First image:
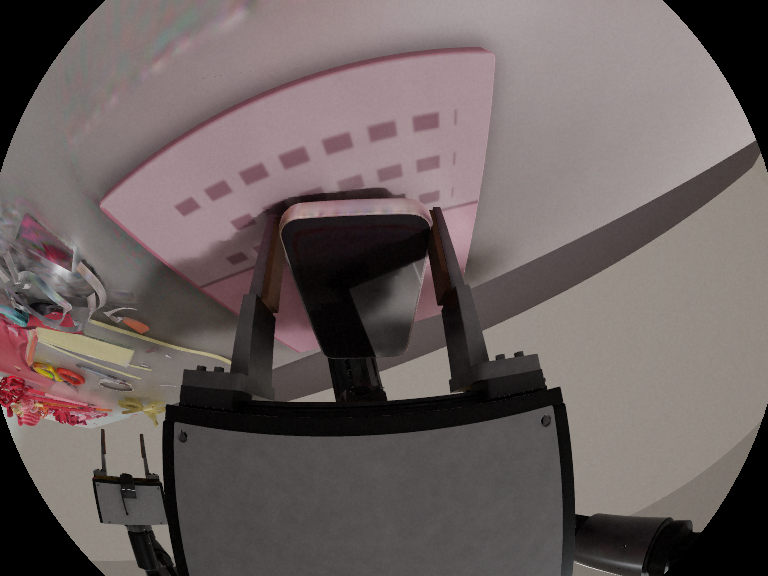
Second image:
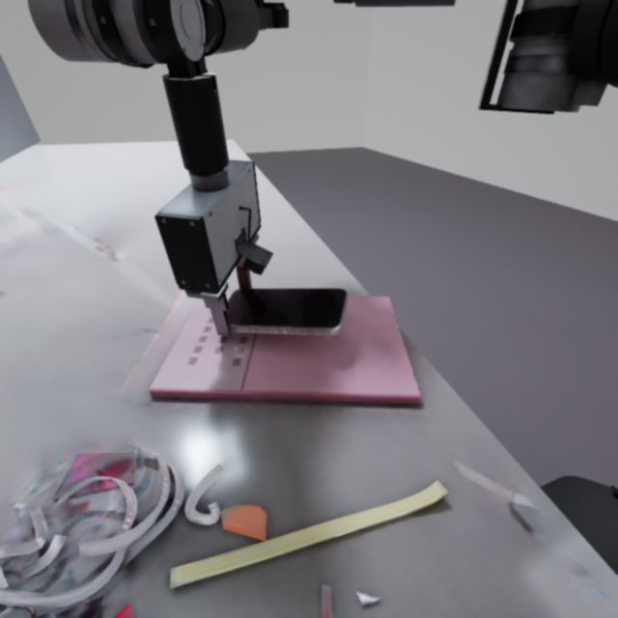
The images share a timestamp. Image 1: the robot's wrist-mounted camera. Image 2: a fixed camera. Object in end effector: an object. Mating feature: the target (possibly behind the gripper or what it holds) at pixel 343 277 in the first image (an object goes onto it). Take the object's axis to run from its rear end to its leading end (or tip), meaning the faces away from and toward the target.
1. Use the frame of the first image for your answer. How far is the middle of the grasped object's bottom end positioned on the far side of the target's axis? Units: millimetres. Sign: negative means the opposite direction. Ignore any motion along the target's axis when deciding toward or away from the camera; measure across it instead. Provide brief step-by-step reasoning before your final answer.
The first image: leading end at [360, 296], target at [343, 277]
The second image: leading end at [283, 313], target at [290, 334]
Let g be the gap along the axis, d the offset away from the first image's camera, and s the offset to the right in the first image
s ≈ 9.8 mm
In the first image it looks 15.1 mm out along the axis: 0.85 g + 0.53 d - 0.01 s = 15.1
In the second image it looks -8.4 mm across the axis (right is positive): 0.97 d + 0.23 s = -8.4
Solving: g = 24.7 mm, d = -11.0 mm
Answer: -11.0
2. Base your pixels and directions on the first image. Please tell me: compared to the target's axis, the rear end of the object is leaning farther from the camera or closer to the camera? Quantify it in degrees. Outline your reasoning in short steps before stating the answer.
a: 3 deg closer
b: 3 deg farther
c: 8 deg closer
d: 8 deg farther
If it were straight, the object would be seen about 63° from end-on
It's seen about 55° from end-on
Its rear end leans 63 - 55 = 8° closer to the camera, so its leading end points farther from the camera
Answer: c
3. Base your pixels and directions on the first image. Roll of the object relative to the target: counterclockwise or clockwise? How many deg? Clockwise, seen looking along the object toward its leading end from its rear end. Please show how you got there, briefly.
Across its leading end, its midline runs from [307, 298] to [414, 293]
Matched to the target, that would run from [310, 304] to [414, 287]
So it's rolled about 11° clockwise
Answer: 11 deg clockwise
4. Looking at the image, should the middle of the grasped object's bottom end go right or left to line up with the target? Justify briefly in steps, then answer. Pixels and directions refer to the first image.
Leading end at [360, 296], target at [343, 277]
Gap along the axis ≈ 24.8 mm
Pushed straight on, it lands at [354, 267]
Its miss has a component of 13.0 px right
Scale that way ≈ 1.33 px/mm
Offset = 13.0 / 1.33 = 9.8 mm
Answer: left
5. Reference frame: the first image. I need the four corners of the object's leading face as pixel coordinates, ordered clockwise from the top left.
[278, 203], [431, 196], [404, 343], [325, 347]
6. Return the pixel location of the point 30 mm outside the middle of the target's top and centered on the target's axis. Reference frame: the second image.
[290, 315]
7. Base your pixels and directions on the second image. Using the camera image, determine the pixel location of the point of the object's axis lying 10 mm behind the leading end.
[282, 307]
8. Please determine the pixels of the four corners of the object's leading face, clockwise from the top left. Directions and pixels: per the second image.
[237, 295], [349, 295], [341, 336], [216, 332]
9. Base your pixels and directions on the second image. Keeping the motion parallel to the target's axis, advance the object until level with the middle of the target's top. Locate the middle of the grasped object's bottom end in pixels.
[284, 329]
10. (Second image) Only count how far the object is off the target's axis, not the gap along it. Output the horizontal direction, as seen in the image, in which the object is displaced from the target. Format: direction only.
left
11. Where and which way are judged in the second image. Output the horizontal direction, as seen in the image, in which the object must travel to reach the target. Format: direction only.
right
